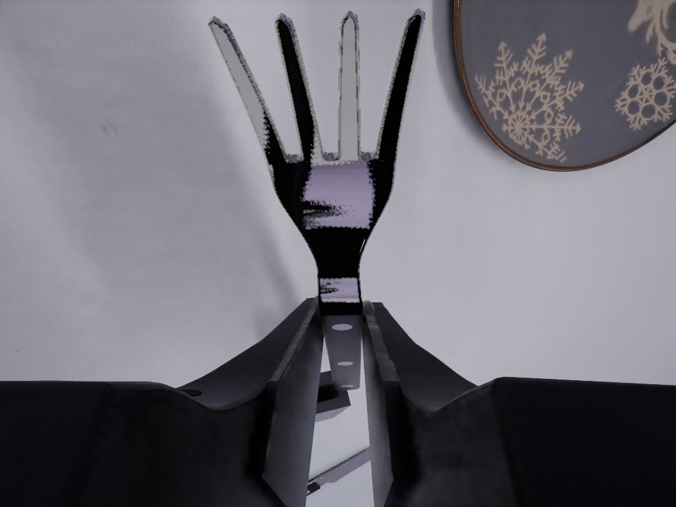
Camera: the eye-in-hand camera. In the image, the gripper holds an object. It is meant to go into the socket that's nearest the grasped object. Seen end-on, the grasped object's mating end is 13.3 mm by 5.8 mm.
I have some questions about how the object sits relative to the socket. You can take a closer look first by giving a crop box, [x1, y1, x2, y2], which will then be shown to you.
[290, 320, 410, 440]
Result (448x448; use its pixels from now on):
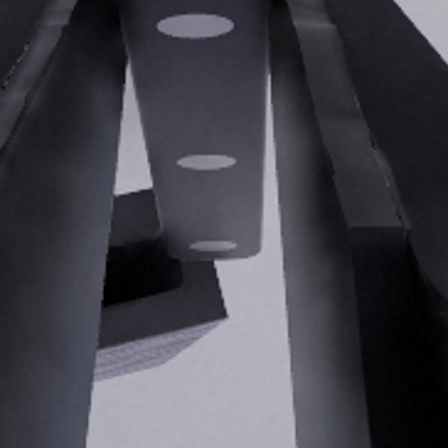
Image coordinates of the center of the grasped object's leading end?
[213, 242]
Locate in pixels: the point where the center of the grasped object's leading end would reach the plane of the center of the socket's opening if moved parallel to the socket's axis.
[195, 259]
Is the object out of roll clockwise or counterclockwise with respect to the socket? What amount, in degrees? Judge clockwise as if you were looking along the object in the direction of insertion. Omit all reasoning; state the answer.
clockwise, 14 deg
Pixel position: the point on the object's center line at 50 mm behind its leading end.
[208, 154]
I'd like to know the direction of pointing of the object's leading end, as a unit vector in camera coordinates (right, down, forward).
[0.03, 0.46, 0.89]
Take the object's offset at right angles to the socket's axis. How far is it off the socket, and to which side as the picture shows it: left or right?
11 mm to the right
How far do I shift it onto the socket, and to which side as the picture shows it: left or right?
11 mm to the left
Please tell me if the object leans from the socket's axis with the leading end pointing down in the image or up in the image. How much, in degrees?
0 deg
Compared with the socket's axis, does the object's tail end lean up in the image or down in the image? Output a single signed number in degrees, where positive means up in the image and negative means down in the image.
0
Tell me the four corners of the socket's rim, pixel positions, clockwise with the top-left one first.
[59, 248], [170, 223], [186, 287], [74, 314]
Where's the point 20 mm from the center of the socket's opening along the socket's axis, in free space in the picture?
[146, 242]
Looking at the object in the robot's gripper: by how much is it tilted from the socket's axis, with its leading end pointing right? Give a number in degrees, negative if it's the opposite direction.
12
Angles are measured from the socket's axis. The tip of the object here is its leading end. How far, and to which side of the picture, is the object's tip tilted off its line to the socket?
12° to the right
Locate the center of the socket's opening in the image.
[123, 268]
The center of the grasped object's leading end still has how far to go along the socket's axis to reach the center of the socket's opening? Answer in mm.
Unclear when looking along the axis: about 0 to 20 mm. A look from the side would settle it.
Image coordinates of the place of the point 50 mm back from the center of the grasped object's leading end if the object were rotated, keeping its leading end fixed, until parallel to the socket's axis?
[302, 159]
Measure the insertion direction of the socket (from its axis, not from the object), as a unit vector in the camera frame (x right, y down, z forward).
[-0.18, 0.44, 0.88]
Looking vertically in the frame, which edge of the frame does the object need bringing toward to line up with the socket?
The bottom edge
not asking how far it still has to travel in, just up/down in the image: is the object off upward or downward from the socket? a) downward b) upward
b
